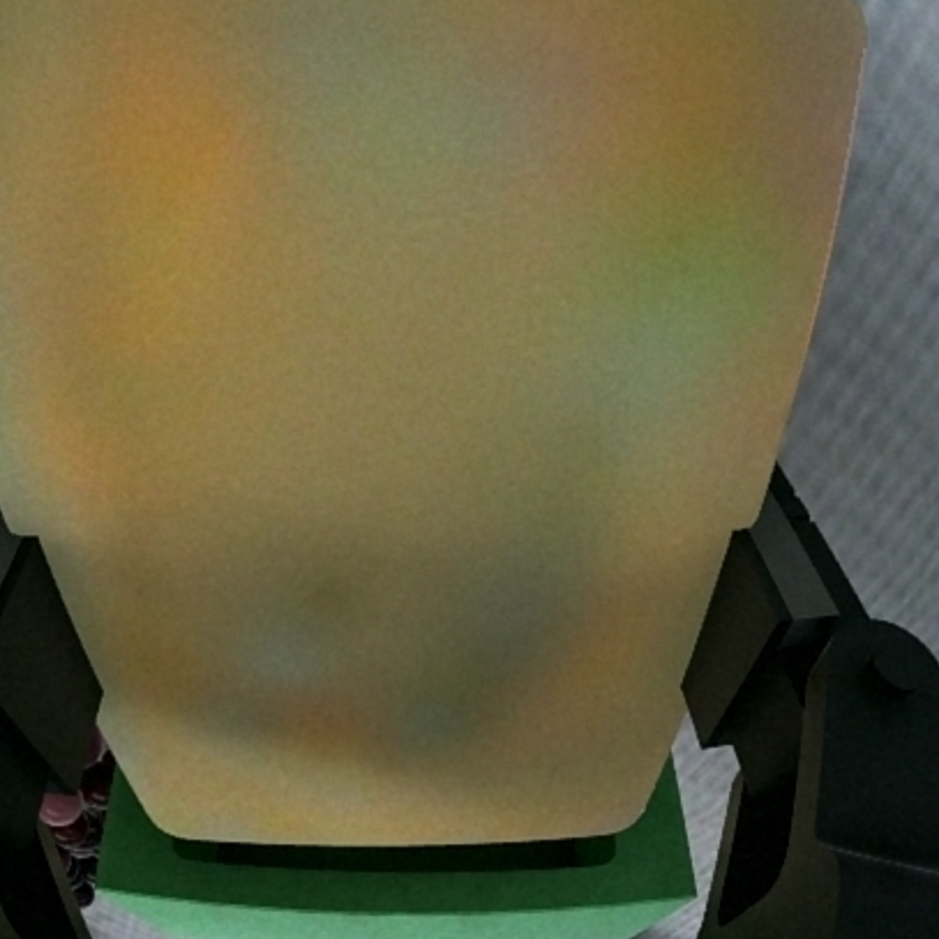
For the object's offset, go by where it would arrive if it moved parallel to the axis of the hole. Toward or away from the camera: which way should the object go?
Away from the camera
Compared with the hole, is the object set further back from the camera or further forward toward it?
Further forward
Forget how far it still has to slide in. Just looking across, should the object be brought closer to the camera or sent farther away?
farther away
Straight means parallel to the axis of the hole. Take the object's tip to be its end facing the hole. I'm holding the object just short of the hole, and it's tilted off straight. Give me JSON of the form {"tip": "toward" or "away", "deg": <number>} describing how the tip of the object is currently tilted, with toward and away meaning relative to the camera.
{"tip": "toward", "deg": 11.3}
